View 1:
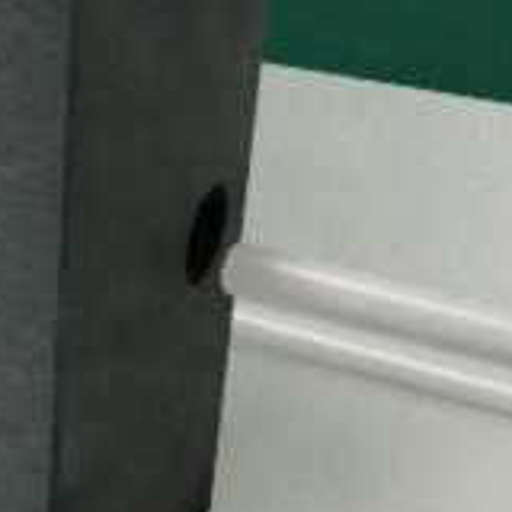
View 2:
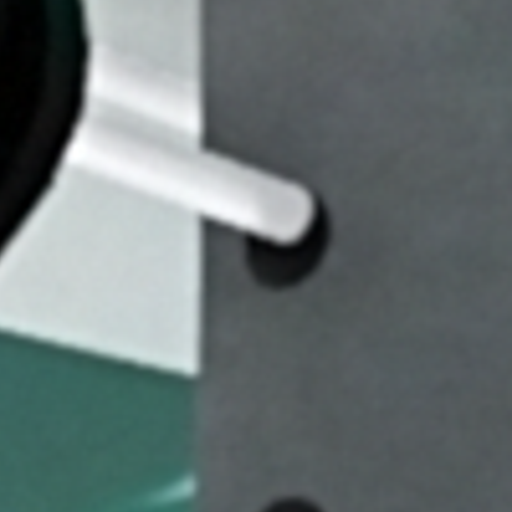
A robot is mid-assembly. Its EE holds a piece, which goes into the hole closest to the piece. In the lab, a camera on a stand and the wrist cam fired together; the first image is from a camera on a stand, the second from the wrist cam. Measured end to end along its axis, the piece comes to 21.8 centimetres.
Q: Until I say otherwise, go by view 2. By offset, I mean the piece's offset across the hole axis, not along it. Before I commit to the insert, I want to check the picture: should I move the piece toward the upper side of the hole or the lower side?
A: Move it toward the lower side in the picture.

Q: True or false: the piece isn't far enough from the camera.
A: True

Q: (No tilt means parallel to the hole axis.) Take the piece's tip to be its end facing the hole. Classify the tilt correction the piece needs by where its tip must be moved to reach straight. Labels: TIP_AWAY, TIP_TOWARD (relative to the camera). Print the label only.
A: TIP_AWAY
